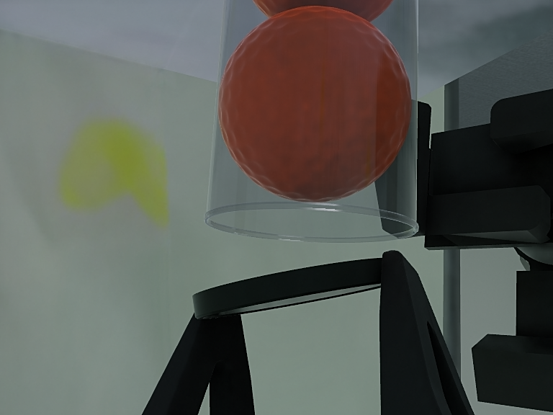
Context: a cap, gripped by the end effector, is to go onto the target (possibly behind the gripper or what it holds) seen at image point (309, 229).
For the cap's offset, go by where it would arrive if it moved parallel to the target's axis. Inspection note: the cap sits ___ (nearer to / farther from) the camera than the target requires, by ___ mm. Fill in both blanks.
Farther from, 9.2 mm
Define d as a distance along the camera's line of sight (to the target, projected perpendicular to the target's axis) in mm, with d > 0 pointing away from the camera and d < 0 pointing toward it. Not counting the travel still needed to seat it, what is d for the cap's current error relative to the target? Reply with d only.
9.2
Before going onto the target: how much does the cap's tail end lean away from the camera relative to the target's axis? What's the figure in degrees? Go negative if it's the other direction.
-1
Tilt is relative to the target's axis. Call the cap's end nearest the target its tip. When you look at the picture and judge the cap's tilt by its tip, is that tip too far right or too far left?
The tip is too far left.
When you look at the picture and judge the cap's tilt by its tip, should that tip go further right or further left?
The tip should go further right.
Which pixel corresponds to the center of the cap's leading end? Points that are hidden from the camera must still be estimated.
[294, 279]
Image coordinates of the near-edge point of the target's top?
[312, 209]
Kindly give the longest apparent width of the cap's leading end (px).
206 px
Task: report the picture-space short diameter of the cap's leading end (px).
16 px
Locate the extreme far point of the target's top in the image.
[307, 242]
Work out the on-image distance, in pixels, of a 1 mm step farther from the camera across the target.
0.7
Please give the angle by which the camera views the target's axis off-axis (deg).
81°
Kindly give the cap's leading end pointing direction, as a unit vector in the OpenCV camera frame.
[-0.17, -0.96, 0.21]
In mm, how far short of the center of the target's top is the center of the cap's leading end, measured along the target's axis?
10.5 mm
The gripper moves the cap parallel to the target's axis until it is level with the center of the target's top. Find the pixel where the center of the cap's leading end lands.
[296, 234]
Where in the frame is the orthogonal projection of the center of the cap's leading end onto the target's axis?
[307, 277]
